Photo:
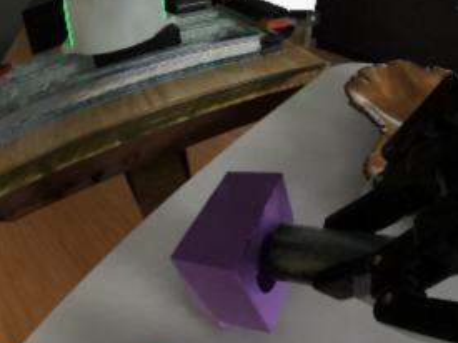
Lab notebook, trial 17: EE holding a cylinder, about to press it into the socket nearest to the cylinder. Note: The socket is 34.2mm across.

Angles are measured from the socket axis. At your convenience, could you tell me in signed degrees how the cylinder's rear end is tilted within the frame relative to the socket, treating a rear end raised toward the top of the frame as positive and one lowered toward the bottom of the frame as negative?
-3°
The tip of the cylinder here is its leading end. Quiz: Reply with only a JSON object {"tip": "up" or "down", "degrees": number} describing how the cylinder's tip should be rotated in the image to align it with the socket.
{"tip": "down", "degrees": 3}
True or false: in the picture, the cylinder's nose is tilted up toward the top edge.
True
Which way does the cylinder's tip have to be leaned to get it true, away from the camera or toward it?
Away
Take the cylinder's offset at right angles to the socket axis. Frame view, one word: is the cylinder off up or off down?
up
